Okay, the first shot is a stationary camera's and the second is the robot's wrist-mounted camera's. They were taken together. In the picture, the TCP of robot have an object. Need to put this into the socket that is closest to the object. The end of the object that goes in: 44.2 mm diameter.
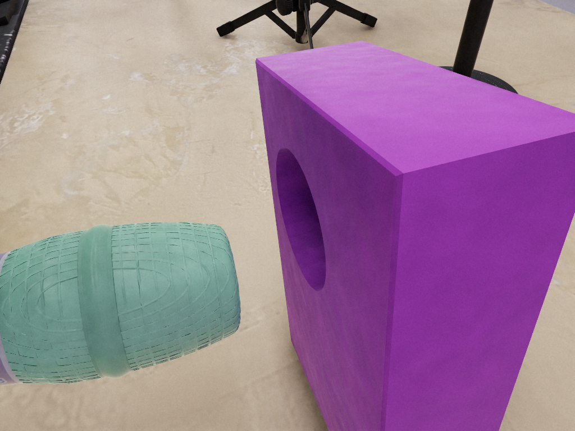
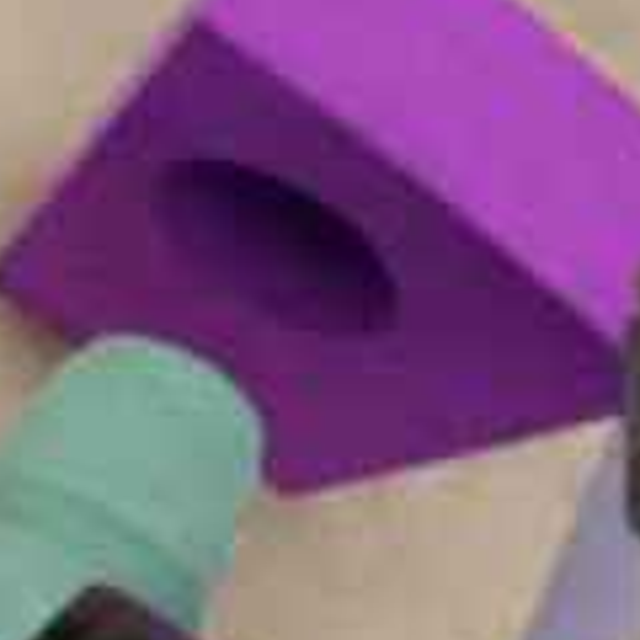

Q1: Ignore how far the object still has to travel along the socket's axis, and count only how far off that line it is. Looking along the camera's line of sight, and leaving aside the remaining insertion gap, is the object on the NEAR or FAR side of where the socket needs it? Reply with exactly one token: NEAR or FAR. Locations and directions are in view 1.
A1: FAR
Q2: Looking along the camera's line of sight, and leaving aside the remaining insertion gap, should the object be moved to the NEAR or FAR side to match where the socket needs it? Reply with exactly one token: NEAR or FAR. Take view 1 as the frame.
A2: NEAR
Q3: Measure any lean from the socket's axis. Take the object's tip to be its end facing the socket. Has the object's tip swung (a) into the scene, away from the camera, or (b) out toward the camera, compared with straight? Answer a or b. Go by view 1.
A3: a
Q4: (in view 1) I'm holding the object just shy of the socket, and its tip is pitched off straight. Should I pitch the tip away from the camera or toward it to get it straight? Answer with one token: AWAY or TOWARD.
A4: TOWARD
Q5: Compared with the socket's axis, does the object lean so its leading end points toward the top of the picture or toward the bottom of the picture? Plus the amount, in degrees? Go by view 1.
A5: Down, 5 degrees
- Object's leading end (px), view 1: [232, 276]
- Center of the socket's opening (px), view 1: [298, 219]
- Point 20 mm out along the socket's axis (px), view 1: [238, 234]
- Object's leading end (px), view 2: [177, 389]
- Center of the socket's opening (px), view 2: [270, 252]
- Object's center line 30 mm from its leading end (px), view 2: [97, 532]
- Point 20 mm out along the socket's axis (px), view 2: [215, 346]
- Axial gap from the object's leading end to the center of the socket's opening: 24.6 mm
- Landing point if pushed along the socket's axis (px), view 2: [241, 279]
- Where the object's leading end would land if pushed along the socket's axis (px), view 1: [302, 257]
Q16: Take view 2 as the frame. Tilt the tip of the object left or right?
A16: Right
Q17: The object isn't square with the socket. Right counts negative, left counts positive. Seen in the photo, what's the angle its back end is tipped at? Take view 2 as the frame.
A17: -2°
